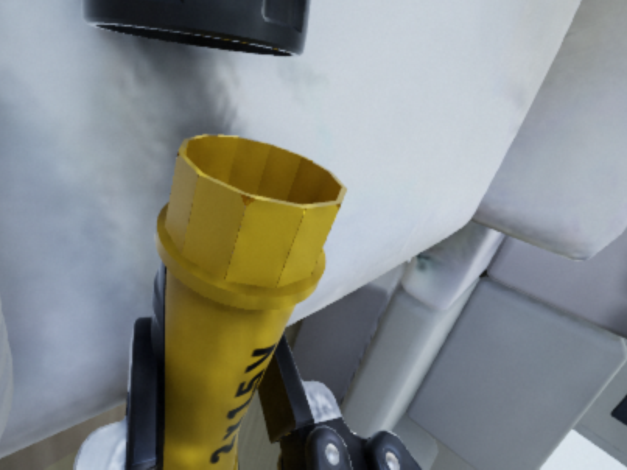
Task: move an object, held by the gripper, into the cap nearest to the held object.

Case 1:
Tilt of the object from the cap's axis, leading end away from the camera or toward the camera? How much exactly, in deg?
toward, 1°

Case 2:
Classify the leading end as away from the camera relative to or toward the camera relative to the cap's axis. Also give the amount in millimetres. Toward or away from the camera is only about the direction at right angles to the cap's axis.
Unclear from this view: somewhere between 13.0 mm toward and 1.0 mm toward. I'd look again from closer, or from another side.

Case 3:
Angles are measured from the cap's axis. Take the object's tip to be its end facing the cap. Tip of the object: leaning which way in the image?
Right

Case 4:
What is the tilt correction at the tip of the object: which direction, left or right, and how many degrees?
Left, 6°
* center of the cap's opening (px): x=199, y=42
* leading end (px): x=263, y=163
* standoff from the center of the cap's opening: 27.7 mm
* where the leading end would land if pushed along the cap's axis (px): x=281, y=53
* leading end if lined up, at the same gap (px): x=191, y=147
